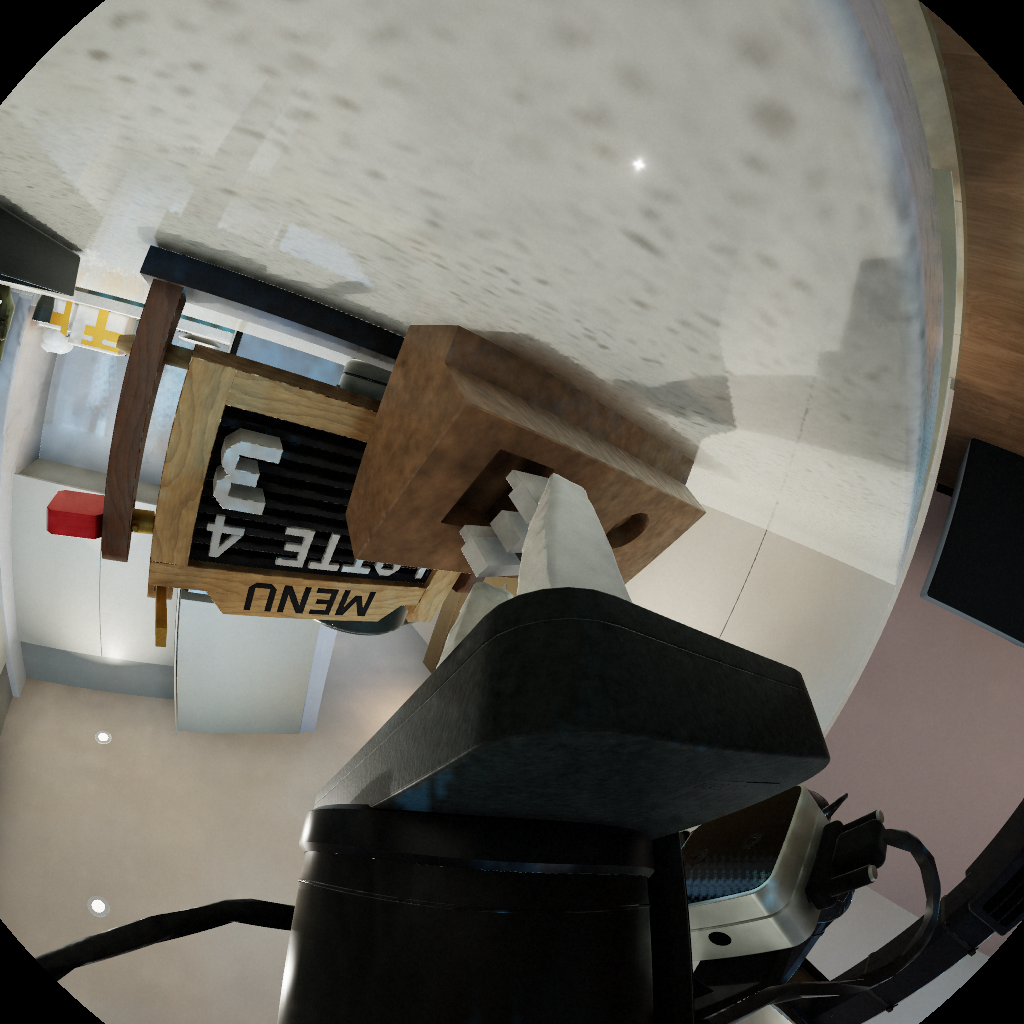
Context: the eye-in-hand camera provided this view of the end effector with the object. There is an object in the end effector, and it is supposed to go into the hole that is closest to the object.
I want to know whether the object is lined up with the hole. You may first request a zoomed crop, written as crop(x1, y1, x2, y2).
crop(440, 420, 640, 620)
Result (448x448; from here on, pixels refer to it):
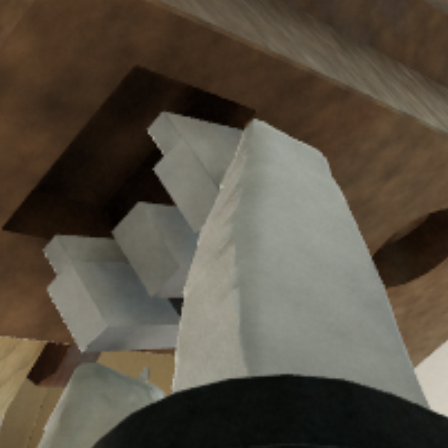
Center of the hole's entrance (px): [129, 169]
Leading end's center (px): [142, 188]
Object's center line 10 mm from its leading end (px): [177, 243]
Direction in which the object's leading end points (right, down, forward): [-0.48, -0.74, 0.46]
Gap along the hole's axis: 4 mm
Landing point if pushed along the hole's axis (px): [133, 170]
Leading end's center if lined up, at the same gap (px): [138, 188]
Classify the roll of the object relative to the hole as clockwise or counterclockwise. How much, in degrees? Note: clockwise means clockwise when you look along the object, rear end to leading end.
Clockwise, 1°
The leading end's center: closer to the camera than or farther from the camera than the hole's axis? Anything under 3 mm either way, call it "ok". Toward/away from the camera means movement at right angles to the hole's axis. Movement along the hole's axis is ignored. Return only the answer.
ok
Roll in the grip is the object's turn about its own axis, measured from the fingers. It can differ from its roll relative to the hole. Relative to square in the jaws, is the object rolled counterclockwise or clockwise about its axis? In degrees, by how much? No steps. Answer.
Clockwise, 9°
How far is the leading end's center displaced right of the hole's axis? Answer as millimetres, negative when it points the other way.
0
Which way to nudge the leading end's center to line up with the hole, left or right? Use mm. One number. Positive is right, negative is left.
0
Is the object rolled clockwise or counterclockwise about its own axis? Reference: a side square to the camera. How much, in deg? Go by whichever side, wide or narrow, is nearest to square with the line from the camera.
Counterclockwise, 29°
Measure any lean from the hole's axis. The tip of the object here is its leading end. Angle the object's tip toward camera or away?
away
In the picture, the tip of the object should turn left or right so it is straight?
right
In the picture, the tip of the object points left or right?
left
